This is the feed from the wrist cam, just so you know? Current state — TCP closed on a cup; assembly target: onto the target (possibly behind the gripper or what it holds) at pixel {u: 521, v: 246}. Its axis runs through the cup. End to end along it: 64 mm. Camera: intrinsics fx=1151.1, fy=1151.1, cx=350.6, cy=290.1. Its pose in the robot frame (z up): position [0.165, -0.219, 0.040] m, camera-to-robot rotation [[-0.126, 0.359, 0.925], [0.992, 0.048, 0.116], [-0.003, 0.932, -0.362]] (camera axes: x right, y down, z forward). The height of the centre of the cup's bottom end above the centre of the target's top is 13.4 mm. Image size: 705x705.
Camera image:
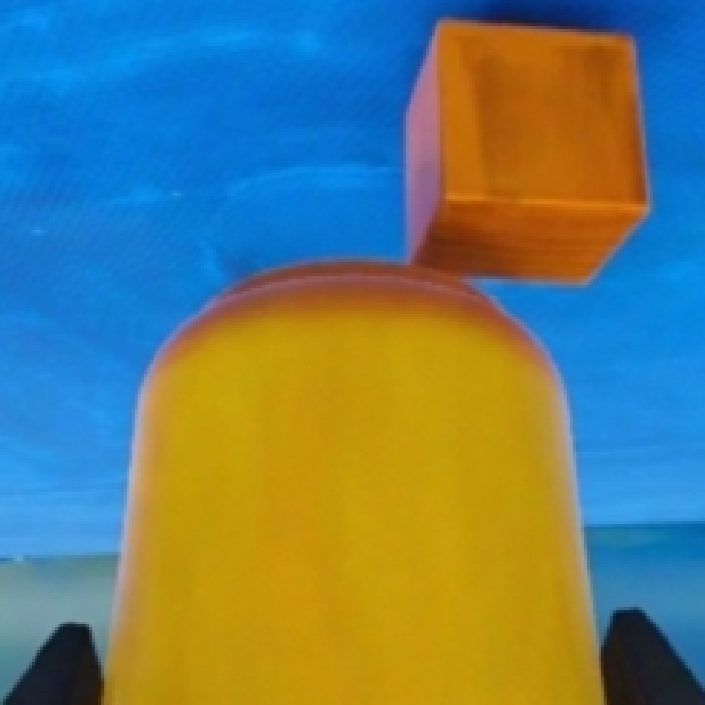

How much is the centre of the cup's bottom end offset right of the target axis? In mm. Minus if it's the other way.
-21.2
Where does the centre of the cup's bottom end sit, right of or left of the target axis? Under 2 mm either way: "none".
Left
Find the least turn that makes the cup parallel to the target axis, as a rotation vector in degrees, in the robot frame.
[-1, 9, 0]
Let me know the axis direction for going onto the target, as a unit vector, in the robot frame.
[0.00, 0.00, -1.00]
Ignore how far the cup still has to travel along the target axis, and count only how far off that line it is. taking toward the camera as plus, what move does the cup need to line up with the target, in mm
-4.2 mm
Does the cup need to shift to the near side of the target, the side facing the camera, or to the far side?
far
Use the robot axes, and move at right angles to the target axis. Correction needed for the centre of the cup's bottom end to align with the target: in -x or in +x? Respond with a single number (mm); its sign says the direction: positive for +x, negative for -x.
-0.3
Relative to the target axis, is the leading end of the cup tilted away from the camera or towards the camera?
Away
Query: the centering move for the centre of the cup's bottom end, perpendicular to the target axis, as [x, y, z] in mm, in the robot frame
[-0.3, 21.6, 0.0]
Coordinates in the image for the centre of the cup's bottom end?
[352, 340]
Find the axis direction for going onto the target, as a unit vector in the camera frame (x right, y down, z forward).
[0.00, -0.93, 0.36]
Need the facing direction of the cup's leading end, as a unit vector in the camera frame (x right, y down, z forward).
[0.00, -0.86, 0.51]
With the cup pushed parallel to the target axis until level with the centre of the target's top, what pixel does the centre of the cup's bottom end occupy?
[352, 238]
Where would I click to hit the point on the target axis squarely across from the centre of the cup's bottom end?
[527, 347]
